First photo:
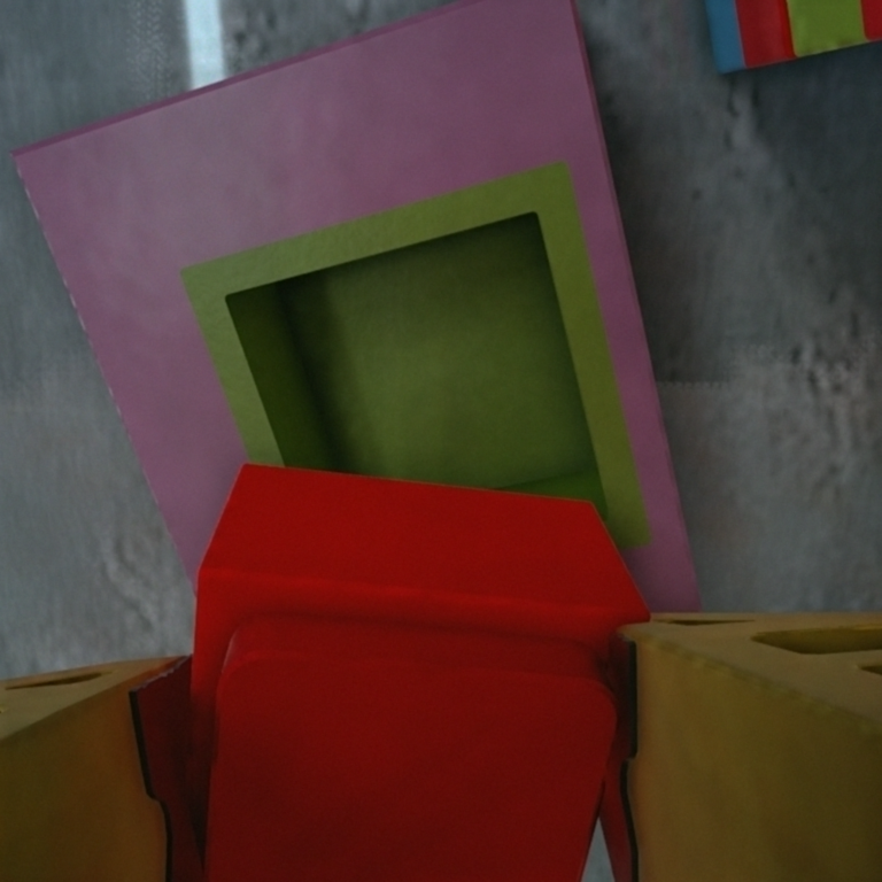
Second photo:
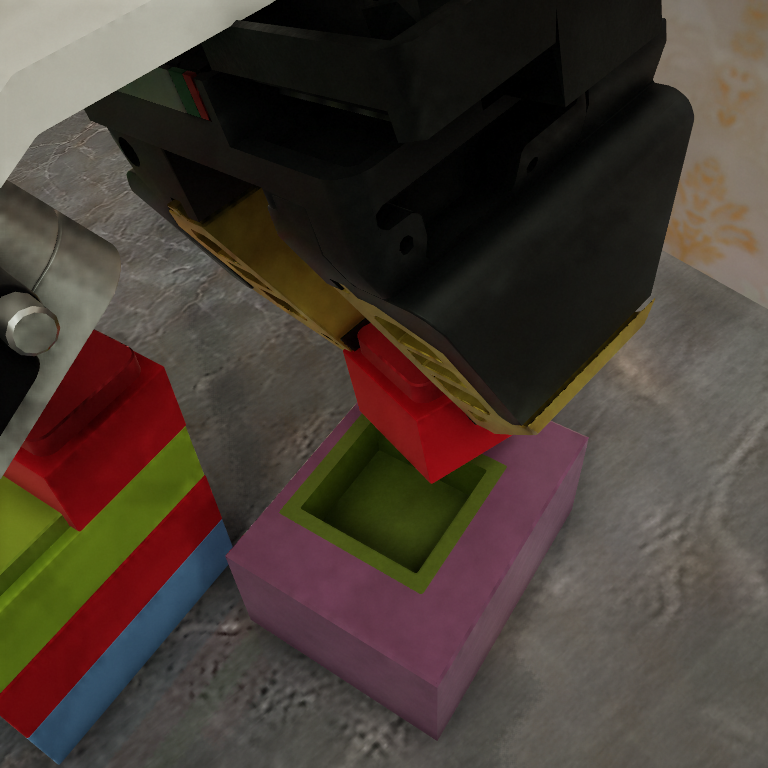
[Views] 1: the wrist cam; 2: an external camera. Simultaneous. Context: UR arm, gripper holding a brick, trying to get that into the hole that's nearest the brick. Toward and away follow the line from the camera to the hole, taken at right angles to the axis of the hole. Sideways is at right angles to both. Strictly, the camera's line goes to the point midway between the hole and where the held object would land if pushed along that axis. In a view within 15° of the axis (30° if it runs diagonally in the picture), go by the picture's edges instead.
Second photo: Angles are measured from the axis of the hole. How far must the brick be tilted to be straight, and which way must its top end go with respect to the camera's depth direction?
8 degrees, top end toward the camera

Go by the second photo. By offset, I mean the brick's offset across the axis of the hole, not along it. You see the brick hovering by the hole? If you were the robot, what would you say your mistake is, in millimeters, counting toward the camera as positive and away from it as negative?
-12 mm

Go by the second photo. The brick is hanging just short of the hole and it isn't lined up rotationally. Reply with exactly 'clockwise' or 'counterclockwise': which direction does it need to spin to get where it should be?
counterclockwise

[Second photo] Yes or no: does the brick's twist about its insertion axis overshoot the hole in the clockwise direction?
Yes

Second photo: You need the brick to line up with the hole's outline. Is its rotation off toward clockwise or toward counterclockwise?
It's off toward clockwise.

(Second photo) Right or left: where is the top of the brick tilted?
left

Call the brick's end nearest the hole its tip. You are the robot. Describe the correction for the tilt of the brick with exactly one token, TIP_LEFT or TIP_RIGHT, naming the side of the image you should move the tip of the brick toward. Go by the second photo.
TIP_LEFT

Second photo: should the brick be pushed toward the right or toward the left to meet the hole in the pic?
toward the left
